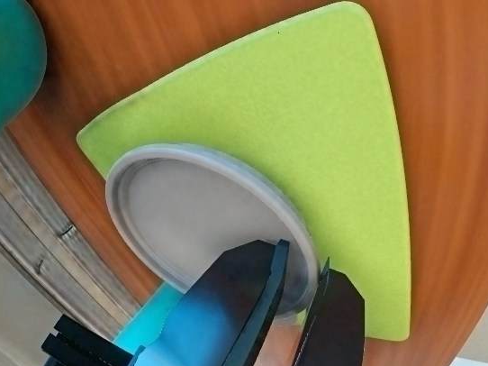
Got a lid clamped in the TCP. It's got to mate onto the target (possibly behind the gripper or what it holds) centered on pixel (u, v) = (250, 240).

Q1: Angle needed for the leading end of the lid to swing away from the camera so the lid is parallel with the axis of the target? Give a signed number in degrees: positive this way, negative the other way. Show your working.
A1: If it were straight, the lid would be seen about 58° from end-on
It's seen about 57° from end-on
Its rear end leans 58 - 57 = 1° nearer to the camera, so its leading end points further from the camera
Answer: -1
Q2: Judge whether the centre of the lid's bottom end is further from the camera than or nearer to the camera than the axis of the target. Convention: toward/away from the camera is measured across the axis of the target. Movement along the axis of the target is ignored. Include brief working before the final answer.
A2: Leading end at [212, 234], target at [250, 240]
Gap along the axis ≈ 9.1 mm
Pushed straight on, it lands at [226, 212]
Its miss has a component of 10.9 px nearer to the camera
Scale that way ≈ 1.92 px/mm
Offset = 10.9 / 1.92 = 5.7 mm
Answer: nearer
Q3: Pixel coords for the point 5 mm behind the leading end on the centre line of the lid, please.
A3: [203, 247]
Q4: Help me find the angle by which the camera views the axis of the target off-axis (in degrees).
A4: 55 degrees
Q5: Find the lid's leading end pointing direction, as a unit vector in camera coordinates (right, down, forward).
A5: [0.44, -0.74, 0.51]
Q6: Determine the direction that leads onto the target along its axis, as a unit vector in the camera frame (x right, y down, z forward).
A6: [0.44, -0.75, 0.49]
